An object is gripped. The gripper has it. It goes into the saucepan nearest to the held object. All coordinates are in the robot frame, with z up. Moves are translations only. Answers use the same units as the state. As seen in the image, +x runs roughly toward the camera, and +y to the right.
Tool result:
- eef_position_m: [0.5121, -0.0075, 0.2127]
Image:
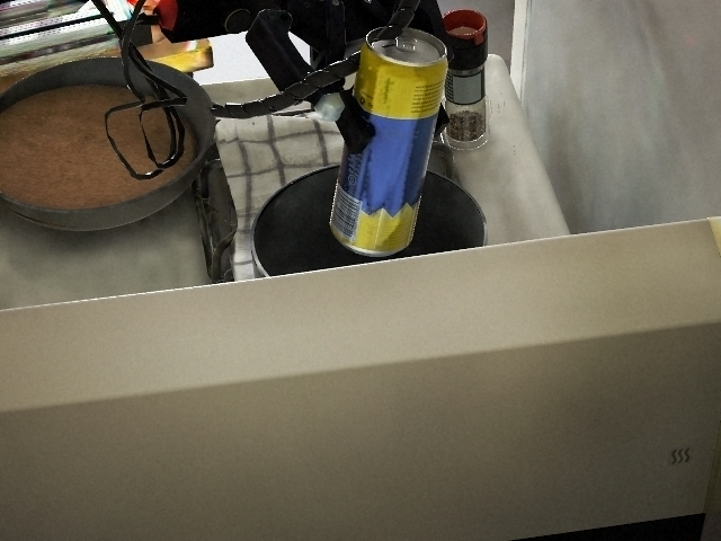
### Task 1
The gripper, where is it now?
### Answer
[0.5121, -0.0075, 0.2127]
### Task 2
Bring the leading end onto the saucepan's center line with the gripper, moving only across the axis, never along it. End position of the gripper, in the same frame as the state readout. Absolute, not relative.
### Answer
[0.4998, -0.0074, 0.2127]
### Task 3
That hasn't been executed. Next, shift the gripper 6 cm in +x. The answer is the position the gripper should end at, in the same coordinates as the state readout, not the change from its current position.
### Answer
[0.5721, -0.0075, 0.2127]
